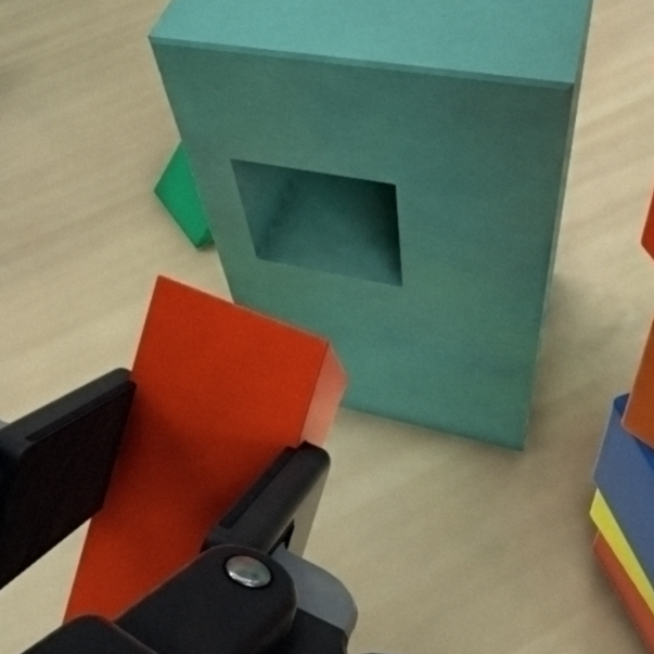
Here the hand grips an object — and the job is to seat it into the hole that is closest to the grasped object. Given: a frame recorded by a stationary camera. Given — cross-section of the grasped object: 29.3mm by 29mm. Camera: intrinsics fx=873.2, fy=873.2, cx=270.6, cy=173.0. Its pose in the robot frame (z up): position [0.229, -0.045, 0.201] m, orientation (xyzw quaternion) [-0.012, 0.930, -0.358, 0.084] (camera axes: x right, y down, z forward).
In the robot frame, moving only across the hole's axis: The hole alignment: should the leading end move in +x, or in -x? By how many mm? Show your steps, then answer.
Move right ≈ 3.1 mm, along [-0.91, 0.24, -0.34]
Move away from the camera ≈ 2.5 mm, along [0.33, -0.09, -0.94]
x: 3.1 × -0.91 + 2.5 × 0.33 = -2.0 mm
So: -x, 2.0 mm

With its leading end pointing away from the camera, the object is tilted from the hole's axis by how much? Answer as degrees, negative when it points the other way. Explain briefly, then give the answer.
If it were straight, the object would be seen about 63° from end-on
It's seen about 81° from end-on
Its tail end leans 81 - 63 = 18° away from the camera, so its leading end points towards the camera
So: -18

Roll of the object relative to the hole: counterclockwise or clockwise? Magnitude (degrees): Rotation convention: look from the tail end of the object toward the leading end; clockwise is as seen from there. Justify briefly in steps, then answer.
Across its leading end, its midline runs from (183, 299) to (340, 361)
Matched to the hole, that would run from (185, 301) to (339, 359)
So it's rolled about 5° clockwise
So: clockwise, 5°

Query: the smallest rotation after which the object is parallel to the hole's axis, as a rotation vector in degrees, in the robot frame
[16, -4, 8]

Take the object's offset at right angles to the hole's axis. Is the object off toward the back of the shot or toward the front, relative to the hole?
Toward the front

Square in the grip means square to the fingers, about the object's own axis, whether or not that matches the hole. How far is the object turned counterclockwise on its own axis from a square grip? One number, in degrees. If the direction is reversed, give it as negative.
1

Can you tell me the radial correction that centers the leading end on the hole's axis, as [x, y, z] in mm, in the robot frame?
[-2.1, 0.5, -3.4]

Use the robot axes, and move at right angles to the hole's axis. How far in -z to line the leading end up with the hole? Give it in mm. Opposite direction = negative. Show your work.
Move right ≈ 3.1 mm, along [-0.91, 0.24, -0.34]
Move away from the camera ≈ 2.5 mm, along [0.33, -0.09, -0.94]
z: 3.1 × -0.34 + 2.5 × -0.94 = -3.4 mm
So: 3.4

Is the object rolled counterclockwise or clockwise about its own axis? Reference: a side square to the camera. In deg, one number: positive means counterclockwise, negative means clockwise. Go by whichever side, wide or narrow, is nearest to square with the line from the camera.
16

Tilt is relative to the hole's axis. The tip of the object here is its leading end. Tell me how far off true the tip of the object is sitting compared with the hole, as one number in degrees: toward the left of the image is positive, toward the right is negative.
-2°

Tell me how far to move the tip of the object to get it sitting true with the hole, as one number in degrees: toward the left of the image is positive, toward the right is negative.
2°

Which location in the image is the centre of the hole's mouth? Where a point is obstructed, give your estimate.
(319, 225)

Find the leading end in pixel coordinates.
(259, 329)

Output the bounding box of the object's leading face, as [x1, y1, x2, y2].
[158, 273, 349, 378]

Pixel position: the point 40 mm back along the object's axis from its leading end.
(154, 569)

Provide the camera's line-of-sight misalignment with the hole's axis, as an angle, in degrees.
55°

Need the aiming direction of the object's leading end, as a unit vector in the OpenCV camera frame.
[0.40, -0.86, 0.31]

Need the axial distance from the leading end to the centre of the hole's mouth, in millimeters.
26.0 mm

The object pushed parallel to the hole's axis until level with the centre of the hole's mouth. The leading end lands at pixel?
(306, 211)

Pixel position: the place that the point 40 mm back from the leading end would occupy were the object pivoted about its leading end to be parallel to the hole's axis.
(162, 568)
